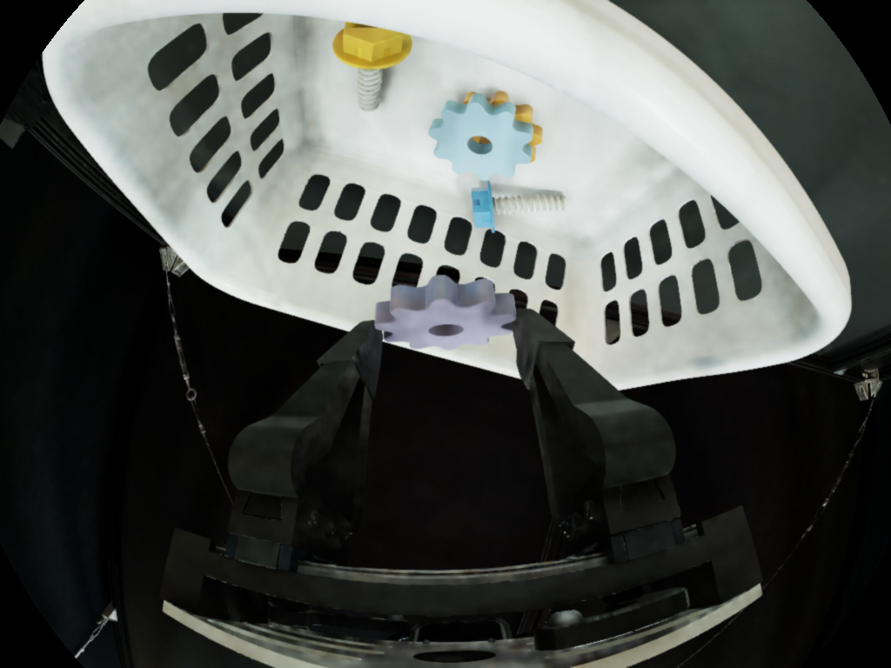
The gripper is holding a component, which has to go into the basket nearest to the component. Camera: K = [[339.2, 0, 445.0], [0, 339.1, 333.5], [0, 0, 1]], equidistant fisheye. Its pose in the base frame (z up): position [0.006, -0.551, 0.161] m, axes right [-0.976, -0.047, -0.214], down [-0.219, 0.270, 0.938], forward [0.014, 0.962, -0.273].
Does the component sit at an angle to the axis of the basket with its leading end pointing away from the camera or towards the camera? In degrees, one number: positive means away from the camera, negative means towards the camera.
4.3

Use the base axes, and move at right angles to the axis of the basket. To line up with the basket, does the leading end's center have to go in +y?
no

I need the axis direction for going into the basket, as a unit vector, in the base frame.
[0.00, 0.00, -1.00]

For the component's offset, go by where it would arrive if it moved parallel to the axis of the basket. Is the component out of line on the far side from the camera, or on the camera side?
On the far side from the camera, 10.9 mm.

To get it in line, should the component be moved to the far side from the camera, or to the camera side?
To the camera side, 10.9 mm.

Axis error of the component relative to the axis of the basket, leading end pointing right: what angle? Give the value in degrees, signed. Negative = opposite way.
-14.5

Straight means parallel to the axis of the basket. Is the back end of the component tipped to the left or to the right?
right

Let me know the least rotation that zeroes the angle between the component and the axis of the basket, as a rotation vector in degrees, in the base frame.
[-4, 15, 0]

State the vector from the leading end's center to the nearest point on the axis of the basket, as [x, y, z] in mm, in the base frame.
[-0.1, -10.9, 0.0]

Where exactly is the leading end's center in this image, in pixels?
(445, 308)

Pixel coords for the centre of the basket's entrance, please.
(452, 273)

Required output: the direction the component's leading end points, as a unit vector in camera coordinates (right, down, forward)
[-0.04, -0.94, 0.33]

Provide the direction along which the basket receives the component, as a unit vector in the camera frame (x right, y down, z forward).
[0.21, -0.94, 0.27]

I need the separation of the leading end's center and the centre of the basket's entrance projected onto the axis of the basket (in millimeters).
10.2

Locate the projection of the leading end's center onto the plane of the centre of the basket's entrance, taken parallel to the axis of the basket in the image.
(450, 285)
